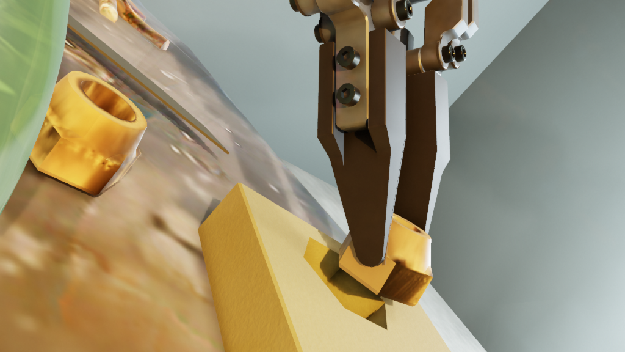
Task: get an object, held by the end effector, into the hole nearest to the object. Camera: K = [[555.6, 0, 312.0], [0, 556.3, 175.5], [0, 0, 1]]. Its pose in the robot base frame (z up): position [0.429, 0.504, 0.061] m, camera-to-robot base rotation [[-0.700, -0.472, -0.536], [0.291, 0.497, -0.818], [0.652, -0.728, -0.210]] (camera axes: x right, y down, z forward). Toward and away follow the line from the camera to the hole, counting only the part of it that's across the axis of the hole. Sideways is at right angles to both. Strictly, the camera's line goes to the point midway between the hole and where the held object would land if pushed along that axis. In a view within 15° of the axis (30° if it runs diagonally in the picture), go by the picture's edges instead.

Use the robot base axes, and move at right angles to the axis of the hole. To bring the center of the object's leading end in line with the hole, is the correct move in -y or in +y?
+y
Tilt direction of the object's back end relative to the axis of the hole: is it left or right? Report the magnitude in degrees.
13 deg left
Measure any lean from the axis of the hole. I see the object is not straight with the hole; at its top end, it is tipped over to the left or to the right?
It is tipped to the left.
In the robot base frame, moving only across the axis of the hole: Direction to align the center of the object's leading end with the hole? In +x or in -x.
+x
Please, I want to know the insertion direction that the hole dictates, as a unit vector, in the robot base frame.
[0.00, 0.00, -1.00]
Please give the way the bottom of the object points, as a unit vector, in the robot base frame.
[-0.16, 0.17, -0.97]
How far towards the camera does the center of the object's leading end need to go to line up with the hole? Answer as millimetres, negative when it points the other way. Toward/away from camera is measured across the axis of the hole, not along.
9
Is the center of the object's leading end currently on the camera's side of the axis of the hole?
No
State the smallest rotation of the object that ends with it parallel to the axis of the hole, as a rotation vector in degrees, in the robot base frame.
[-10, -9, 0]
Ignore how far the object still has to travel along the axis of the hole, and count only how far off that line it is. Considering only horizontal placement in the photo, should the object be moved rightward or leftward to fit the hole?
It should be moved leftward.
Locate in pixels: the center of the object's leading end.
[374, 278]
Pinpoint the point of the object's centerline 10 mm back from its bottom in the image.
[391, 249]
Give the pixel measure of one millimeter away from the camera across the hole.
1.1
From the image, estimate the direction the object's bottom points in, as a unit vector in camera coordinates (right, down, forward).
[-0.47, 0.87, 0.15]
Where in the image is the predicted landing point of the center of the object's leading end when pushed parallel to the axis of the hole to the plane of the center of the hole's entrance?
[366, 287]
